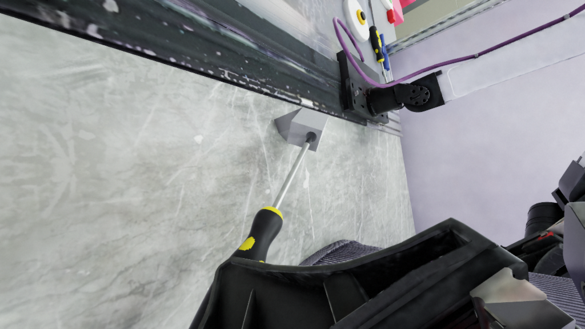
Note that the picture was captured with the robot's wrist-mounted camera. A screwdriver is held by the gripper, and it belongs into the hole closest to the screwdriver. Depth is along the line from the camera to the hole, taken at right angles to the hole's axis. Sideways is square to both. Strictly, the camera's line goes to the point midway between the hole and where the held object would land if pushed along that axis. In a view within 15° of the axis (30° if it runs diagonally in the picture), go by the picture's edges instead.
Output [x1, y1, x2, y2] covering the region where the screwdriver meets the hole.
[260, 90, 360, 190]
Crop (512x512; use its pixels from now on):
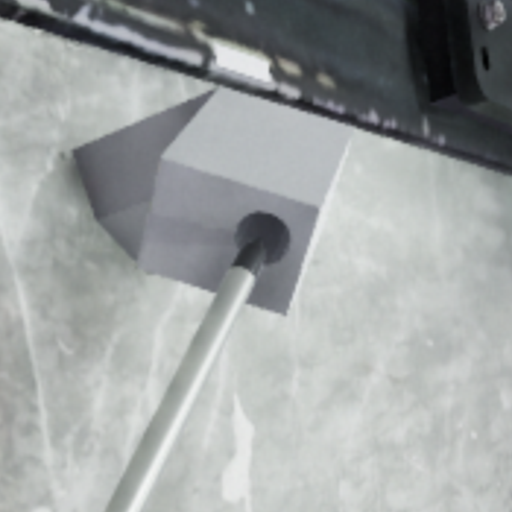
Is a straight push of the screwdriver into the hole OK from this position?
Not yet. Tilt the screwdriver's rear end 15° to the near side, pivoting on its leading end. Then push it straight in.
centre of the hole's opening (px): [262, 238]
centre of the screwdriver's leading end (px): [259, 239]
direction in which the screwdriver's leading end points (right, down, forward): [0.33, -0.65, 0.68]
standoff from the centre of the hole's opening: 0.8 mm
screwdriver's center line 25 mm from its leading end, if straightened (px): [235, 287]
